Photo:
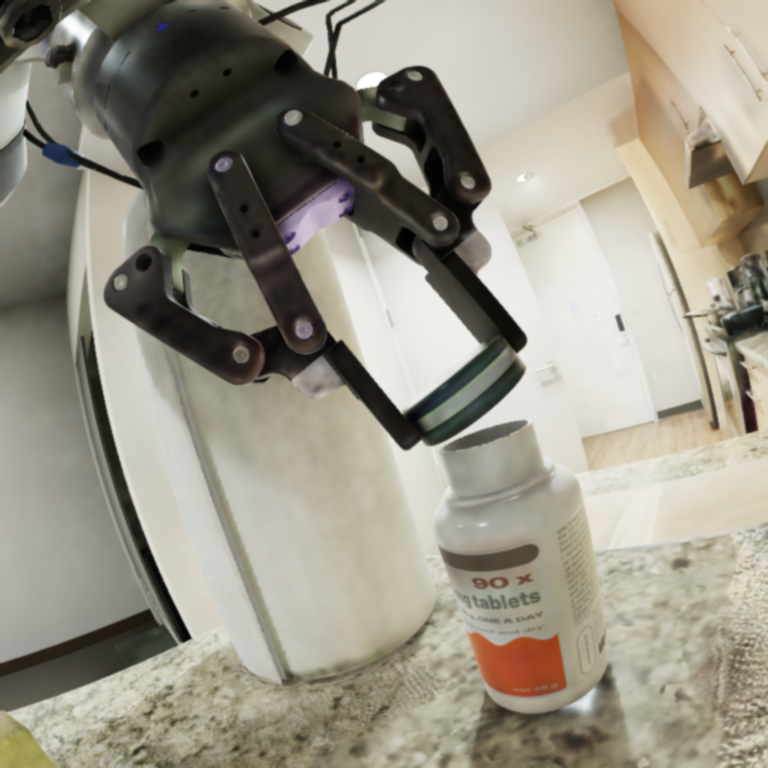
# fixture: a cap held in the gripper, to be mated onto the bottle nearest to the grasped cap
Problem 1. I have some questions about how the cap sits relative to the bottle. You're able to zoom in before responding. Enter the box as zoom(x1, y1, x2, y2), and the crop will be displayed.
zoom(350, 270, 570, 490)
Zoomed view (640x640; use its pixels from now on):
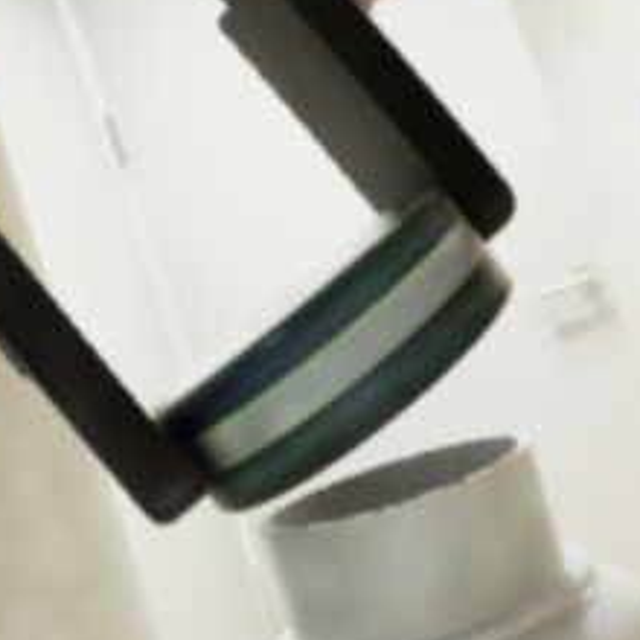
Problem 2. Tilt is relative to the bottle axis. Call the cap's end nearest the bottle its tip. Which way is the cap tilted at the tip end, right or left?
Right
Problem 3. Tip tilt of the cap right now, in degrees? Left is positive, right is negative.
-20°
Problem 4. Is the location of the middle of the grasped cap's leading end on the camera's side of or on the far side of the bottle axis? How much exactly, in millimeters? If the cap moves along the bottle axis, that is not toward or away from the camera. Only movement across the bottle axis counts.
2 mm to the camera's side
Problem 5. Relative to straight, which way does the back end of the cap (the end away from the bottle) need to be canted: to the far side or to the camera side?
Far side
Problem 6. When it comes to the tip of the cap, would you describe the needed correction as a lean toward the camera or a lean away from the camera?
Toward
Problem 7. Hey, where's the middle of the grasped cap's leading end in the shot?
(366, 395)
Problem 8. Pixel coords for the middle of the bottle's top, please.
(393, 480)
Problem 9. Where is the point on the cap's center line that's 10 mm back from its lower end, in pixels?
(309, 323)
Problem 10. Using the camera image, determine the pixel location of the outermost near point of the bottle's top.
(400, 505)
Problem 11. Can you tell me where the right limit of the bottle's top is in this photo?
(528, 435)
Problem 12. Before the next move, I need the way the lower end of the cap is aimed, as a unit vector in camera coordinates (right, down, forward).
[0.63, 0.78, -0.02]
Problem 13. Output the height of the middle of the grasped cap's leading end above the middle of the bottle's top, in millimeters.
10
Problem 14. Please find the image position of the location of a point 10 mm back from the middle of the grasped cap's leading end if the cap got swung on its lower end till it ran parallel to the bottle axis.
(337, 307)
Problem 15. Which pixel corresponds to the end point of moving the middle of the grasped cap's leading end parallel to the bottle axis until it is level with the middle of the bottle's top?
(394, 482)
